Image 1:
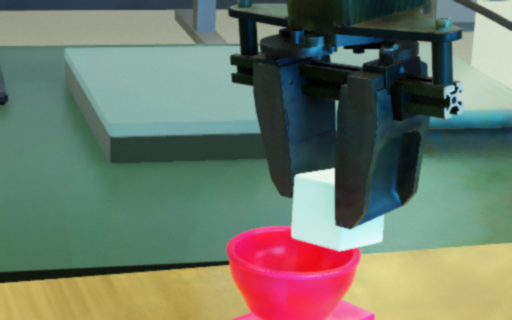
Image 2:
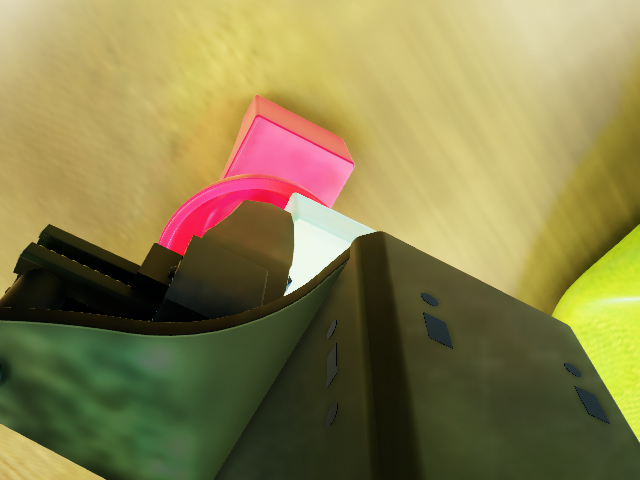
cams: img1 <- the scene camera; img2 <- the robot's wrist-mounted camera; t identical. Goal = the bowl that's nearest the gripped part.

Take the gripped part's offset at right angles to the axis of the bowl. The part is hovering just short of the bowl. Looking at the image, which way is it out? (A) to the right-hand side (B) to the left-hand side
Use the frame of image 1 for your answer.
A
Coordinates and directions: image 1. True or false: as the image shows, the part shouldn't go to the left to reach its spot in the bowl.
False
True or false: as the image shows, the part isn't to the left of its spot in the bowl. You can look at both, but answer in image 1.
True
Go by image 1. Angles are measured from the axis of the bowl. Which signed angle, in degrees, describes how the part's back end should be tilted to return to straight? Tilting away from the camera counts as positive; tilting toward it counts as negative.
-7°
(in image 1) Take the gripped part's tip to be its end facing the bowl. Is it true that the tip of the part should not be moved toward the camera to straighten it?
Yes
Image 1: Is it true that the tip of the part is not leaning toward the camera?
No
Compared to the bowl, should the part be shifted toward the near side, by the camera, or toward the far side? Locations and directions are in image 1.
Toward the near side, 2.1 mm.
